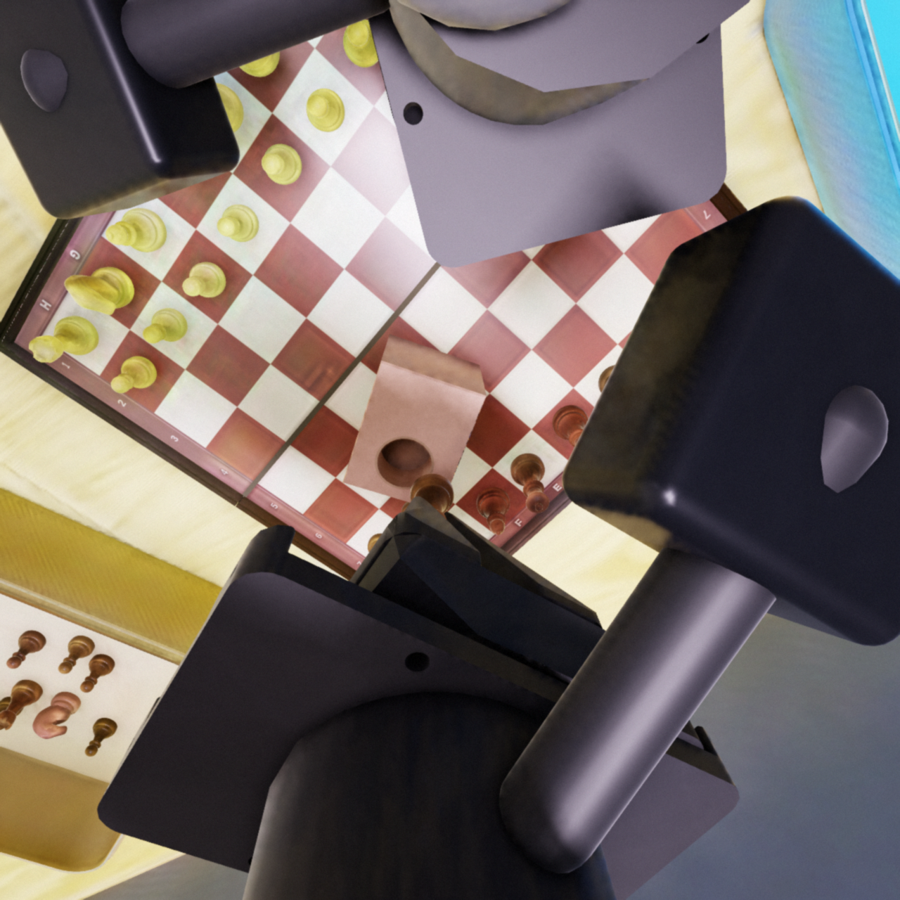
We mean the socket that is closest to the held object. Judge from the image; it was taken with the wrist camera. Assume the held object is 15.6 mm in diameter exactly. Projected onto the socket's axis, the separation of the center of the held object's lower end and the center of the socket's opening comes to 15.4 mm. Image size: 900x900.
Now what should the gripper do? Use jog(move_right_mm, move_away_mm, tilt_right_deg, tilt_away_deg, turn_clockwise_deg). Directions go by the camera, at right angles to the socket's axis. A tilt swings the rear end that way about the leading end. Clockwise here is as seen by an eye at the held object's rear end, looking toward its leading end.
jog(-10.8, -3.0, -1, 0, 0)
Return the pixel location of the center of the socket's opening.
[404, 463]
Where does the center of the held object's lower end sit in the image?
[431, 492]
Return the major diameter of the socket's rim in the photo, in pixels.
54 px
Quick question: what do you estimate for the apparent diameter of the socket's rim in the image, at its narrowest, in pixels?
48 px
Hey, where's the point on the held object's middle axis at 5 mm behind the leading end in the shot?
[432, 499]
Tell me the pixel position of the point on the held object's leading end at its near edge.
[433, 472]
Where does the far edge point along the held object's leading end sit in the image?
[430, 510]
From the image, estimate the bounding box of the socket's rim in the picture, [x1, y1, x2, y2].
[377, 438, 431, 487]
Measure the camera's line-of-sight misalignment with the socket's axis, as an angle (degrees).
27°
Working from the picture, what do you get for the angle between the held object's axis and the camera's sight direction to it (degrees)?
29°
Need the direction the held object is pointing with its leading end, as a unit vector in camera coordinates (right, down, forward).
[-0.04, -0.42, 0.91]
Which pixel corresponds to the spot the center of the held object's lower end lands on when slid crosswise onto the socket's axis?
[402, 482]
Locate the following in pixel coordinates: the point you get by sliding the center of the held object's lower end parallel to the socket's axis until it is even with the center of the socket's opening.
[432, 472]
